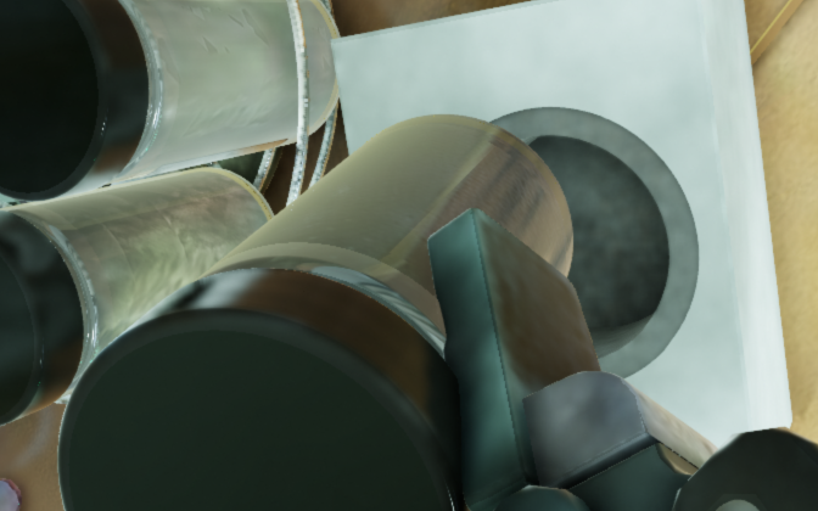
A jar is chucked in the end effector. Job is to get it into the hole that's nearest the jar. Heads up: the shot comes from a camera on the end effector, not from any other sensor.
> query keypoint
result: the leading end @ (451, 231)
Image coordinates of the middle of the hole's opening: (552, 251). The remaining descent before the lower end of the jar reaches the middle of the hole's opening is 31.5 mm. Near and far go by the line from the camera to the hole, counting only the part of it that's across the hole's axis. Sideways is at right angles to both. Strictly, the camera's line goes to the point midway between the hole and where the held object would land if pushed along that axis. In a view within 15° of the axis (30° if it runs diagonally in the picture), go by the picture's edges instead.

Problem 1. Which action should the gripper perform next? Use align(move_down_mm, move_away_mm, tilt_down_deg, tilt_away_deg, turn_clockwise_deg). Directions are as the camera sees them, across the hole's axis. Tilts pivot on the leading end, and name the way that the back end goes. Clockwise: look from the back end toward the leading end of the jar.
align(12.4, -2.4, -12, 5, 0)
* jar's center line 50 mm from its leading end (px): (368, 348)
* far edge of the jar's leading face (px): (358, 285)
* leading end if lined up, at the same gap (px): (495, 287)
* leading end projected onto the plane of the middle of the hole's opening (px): (513, 203)
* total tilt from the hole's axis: 13°
